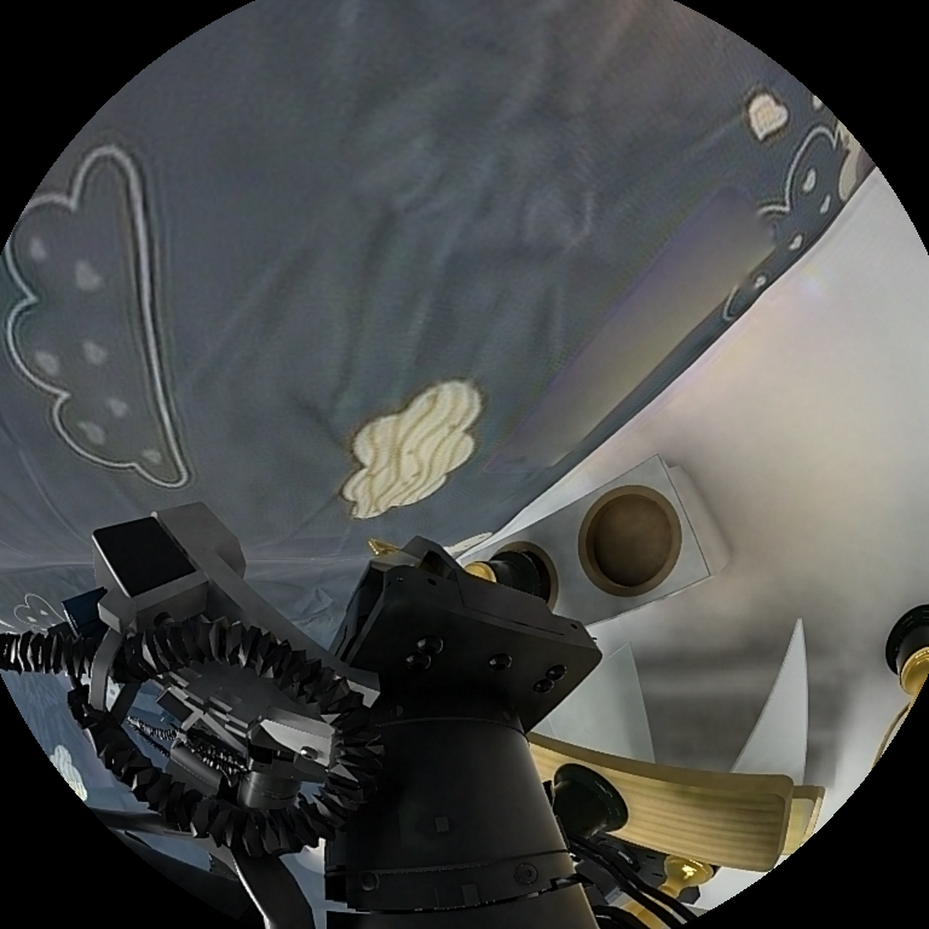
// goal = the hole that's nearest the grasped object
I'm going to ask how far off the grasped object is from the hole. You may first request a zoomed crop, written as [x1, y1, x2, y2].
[450, 530, 580, 660]
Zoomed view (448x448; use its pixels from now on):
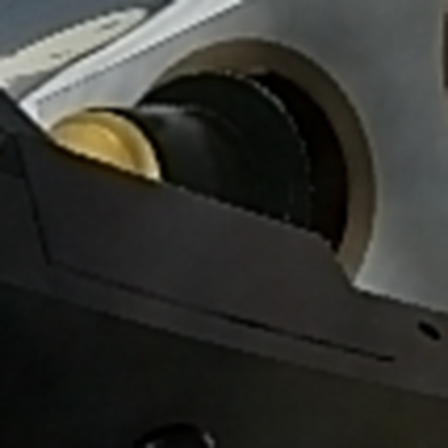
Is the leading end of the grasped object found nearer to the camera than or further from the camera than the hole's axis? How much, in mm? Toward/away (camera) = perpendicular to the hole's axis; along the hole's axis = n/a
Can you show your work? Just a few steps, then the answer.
Leading end at (202, 194), hole at (230, 199)
Gap along the axis ≈ 3.4 mm
Pushed straight in, it lands at (213, 195)
Its miss has a component of 17.6 px further from the camera
Scale that way ≈ 4.22 px/mm
Offset = 17.6 / 4.22 = 4.2 mm
Final answer: further, 4.2 mm
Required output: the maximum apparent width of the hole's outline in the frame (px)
268 px
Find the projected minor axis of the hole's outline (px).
221 px
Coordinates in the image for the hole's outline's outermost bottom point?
(221, 333)
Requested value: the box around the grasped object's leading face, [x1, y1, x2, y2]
[104, 70, 312, 319]
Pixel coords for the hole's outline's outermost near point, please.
(349, 203)
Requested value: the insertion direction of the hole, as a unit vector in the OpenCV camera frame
[0.70, 0.29, 0.65]
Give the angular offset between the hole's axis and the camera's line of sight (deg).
36 degrees
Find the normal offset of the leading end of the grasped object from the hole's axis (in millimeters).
4.2 mm
